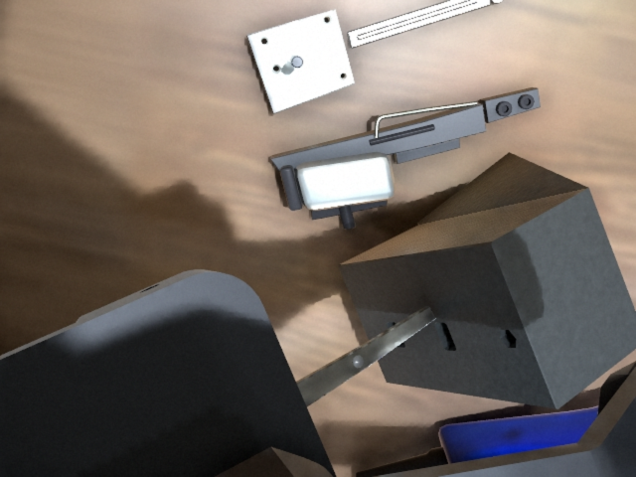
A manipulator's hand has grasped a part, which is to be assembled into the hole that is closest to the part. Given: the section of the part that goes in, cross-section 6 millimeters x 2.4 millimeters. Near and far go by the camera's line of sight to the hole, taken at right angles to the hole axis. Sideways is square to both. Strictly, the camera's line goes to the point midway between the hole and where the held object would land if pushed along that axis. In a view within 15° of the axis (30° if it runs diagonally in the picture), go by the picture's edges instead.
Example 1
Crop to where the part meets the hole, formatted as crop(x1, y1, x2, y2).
crop(380, 250, 520, 390)
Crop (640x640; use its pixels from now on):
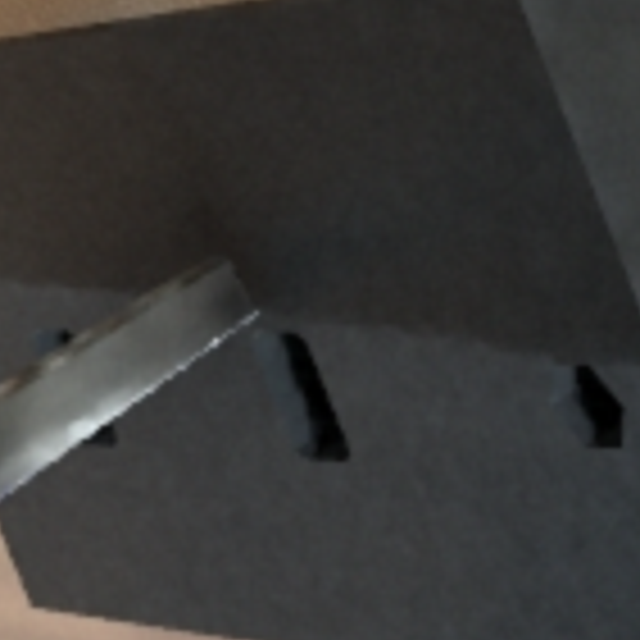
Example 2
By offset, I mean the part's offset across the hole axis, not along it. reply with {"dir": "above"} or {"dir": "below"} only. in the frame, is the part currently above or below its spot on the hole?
{"dir": "above"}
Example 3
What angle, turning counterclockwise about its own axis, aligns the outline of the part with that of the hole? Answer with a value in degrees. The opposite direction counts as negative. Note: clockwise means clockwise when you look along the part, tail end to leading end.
1.8
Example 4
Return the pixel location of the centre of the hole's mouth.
[300, 396]
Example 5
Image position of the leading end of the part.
[238, 282]
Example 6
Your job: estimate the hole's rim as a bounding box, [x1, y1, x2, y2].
[246, 331, 355, 462]
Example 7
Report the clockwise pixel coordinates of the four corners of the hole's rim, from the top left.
[246, 331], [302, 331], [355, 462], [297, 458]
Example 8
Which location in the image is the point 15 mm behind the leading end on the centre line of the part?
[82, 380]
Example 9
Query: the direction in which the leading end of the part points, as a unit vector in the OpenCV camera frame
[0.79, -0.39, 0.47]
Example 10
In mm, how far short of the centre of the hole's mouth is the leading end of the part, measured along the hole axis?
1.0 mm
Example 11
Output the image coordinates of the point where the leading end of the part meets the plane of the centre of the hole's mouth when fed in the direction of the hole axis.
[249, 276]
